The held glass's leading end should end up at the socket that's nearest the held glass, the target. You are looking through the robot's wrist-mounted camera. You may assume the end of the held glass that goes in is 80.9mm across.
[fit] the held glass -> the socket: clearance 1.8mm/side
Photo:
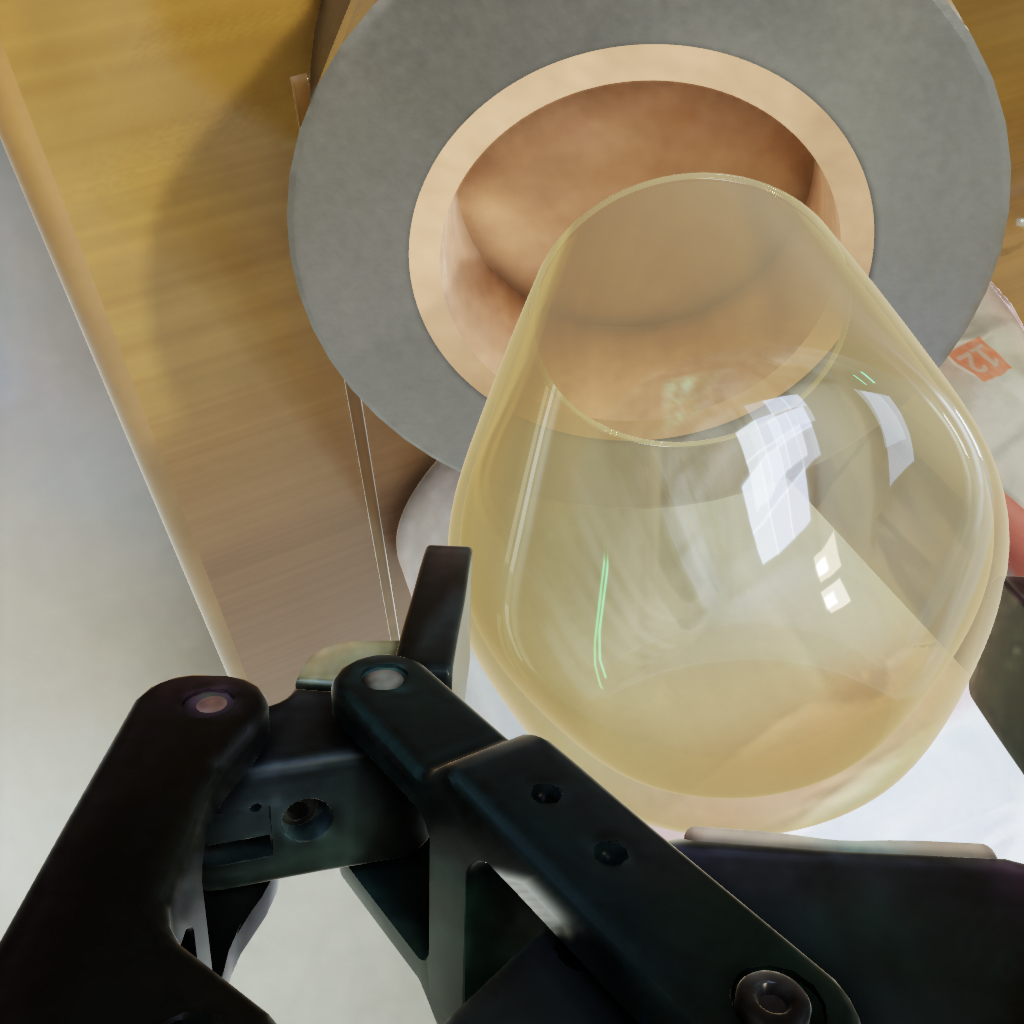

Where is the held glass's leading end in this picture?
(686, 322)

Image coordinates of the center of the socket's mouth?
(636, 274)

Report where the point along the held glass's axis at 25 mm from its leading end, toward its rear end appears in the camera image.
(696, 391)

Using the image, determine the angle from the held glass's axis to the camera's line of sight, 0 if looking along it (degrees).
33°

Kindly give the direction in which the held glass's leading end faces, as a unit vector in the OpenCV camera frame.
[0.05, -0.69, 0.73]

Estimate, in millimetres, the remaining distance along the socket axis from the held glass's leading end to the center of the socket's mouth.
5 mm

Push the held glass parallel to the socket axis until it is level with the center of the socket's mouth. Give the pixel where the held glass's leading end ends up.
(685, 308)

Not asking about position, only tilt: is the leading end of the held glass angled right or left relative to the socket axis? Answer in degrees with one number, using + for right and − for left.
-1

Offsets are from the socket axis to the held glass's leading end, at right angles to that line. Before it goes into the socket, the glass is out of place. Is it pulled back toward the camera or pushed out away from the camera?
Pushed out

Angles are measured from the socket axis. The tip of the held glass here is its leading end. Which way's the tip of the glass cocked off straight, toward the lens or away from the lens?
Away

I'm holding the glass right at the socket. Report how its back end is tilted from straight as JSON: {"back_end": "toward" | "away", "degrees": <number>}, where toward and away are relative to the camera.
{"back_end": "toward", "degrees": 4}
